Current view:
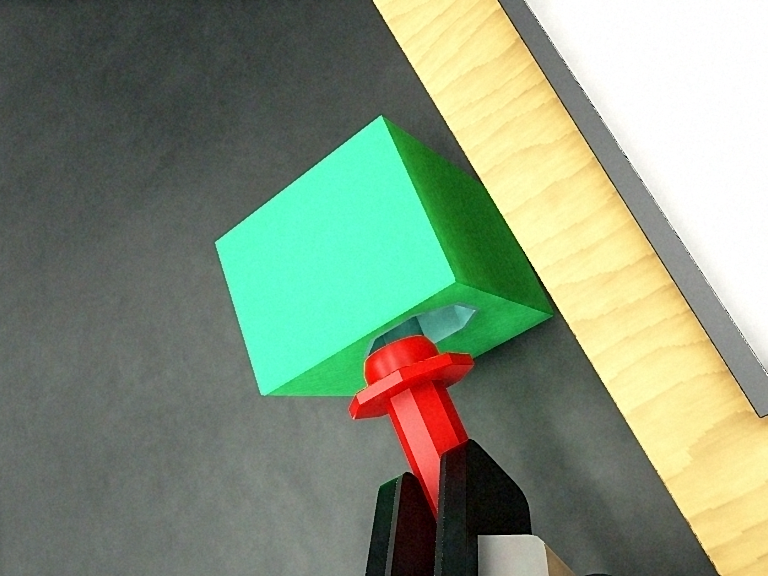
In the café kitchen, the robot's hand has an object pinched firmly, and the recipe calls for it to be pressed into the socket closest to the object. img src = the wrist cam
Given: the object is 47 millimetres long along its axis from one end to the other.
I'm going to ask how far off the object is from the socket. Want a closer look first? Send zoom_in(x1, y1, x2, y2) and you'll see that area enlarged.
zoom_in(170, 196, 550, 576)
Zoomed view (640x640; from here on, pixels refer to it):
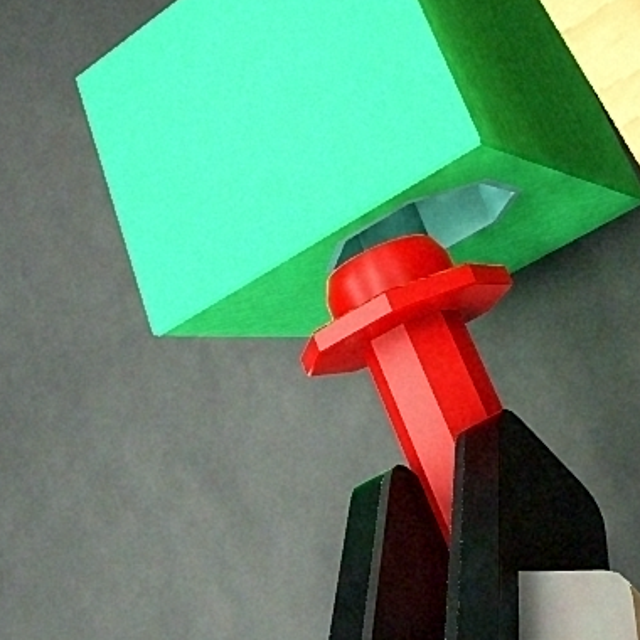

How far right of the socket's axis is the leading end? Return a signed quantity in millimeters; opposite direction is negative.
-7.7

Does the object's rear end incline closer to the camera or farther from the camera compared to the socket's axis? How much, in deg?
1° farther

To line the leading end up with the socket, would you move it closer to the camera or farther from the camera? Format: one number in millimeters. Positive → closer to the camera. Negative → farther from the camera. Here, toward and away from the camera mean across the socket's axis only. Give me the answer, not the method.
-28.6

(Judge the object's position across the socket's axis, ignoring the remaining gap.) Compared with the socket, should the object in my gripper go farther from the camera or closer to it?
It should go farther from the camera.
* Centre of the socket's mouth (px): (423, 230)
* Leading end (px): (380, 260)
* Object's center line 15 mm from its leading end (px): (423, 361)
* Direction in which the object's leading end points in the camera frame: [-0.38, -0.86, 0.34]
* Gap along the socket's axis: 10.1 mm
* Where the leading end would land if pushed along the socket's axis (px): (354, 195)
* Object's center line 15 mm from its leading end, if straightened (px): (420, 362)
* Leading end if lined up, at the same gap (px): (446, 286)
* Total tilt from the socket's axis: 2°
